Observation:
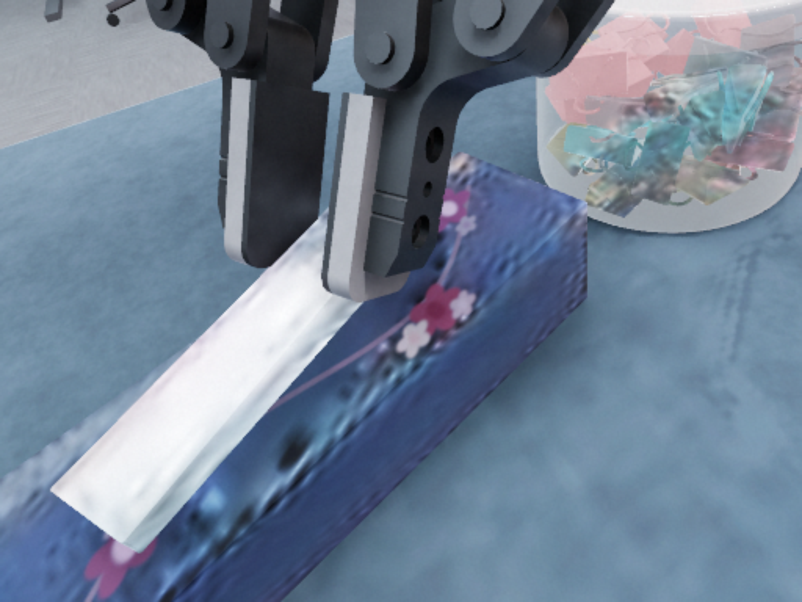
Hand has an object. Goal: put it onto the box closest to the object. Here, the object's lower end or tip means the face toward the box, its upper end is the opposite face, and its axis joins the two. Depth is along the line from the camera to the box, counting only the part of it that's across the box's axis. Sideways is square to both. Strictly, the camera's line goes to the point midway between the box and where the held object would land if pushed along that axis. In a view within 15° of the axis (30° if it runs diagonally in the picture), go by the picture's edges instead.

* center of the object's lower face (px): (259, 362)
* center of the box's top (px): (311, 349)
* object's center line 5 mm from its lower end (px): (250, 346)
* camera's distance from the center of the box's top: 14.8 cm
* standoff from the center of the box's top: 16 mm
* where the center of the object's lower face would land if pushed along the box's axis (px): (283, 408)
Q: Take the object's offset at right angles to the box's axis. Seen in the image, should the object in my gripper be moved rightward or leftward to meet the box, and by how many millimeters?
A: Rightward, 11 mm
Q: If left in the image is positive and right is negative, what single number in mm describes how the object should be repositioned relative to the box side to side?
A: -11 mm
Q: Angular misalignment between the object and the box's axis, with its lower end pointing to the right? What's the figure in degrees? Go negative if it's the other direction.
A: 1
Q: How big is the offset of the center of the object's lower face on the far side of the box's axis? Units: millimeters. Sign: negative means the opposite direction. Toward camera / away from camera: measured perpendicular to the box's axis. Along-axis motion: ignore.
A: -13
